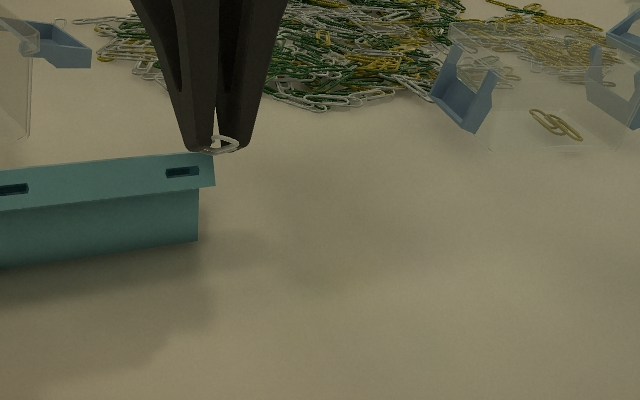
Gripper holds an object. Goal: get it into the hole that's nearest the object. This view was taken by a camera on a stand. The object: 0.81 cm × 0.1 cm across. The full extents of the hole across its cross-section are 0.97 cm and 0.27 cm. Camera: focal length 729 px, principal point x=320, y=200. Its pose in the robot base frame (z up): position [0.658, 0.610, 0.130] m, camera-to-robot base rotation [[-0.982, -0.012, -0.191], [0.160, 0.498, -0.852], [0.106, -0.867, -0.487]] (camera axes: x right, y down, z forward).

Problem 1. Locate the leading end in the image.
x=200, y=150

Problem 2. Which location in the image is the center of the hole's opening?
x=182, y=172

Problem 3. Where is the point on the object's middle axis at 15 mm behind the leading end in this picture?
x=215, y=145

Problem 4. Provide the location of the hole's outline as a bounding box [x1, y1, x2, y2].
[165, 165, 199, 178]

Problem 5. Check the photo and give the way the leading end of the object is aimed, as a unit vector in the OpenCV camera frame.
[-0.41, 0.03, 0.91]

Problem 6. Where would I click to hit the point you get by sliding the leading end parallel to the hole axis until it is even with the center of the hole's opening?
x=199, y=150

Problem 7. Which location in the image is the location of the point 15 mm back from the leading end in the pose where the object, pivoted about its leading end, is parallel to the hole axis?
x=216, y=150

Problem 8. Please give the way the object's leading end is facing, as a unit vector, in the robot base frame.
[0.23, -0.83, -0.51]

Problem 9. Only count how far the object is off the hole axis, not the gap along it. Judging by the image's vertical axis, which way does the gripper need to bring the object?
Down

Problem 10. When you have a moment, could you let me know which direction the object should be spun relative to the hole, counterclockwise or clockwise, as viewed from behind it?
Counterclockwise

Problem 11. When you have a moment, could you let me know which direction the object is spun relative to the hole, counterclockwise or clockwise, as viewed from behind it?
Clockwise

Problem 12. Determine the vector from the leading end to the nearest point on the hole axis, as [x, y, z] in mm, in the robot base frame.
[4.6, 3.7, -4.9]

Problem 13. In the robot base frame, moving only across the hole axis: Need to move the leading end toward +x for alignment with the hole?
Yes

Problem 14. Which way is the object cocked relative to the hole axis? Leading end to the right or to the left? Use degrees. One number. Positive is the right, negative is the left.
+0.3

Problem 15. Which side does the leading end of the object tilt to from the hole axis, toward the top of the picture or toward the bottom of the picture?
Down

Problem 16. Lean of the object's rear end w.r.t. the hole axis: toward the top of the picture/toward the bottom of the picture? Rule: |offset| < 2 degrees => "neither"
Up

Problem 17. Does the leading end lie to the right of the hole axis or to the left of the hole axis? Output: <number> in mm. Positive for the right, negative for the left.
+5

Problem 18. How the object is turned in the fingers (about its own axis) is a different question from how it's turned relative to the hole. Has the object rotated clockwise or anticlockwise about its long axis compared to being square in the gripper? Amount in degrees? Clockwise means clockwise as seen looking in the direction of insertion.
17.7 degrees clockwise

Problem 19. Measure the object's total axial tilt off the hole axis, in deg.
5.0
